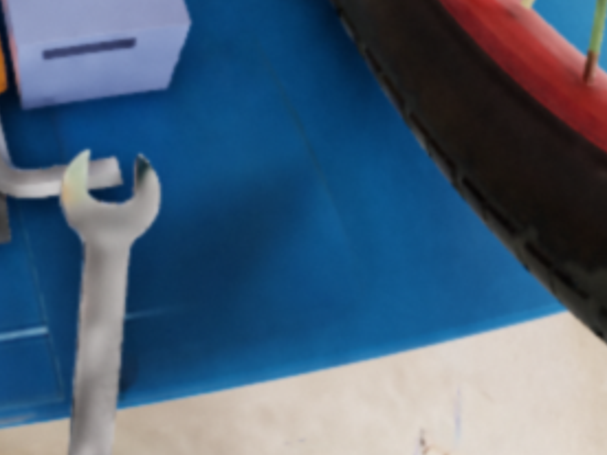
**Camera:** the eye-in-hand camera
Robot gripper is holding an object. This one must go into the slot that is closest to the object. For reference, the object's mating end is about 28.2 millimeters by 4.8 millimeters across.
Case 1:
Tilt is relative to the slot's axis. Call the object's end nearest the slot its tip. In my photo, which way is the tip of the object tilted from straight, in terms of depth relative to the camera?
Toward the camera
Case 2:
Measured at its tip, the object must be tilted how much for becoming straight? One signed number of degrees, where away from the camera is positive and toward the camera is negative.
+2.7°
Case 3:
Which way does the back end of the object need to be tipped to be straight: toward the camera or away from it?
The back end needs to be tipped toward the camera.
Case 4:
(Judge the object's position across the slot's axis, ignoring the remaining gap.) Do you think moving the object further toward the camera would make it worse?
Yes
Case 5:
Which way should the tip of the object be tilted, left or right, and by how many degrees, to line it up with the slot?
Left, 15.7 degrees
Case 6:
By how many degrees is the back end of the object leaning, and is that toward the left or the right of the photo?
15.7°, toward the left.
